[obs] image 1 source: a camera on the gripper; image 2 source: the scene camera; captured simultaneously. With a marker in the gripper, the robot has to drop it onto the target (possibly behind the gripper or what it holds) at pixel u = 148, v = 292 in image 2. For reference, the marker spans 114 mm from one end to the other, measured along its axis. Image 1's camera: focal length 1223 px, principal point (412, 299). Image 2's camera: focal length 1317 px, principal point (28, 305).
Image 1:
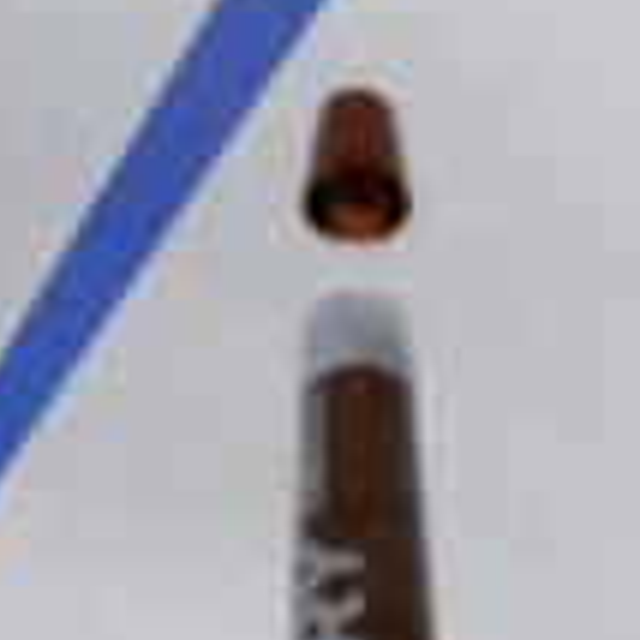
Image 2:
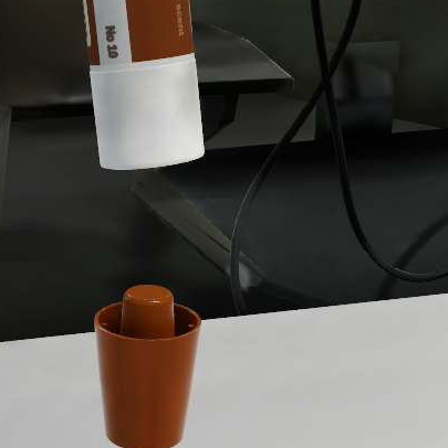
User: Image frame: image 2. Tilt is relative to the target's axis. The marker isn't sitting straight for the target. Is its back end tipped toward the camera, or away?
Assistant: Away

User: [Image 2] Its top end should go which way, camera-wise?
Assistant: Toward the camera.

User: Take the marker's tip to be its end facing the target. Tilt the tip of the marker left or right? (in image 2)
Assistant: Left
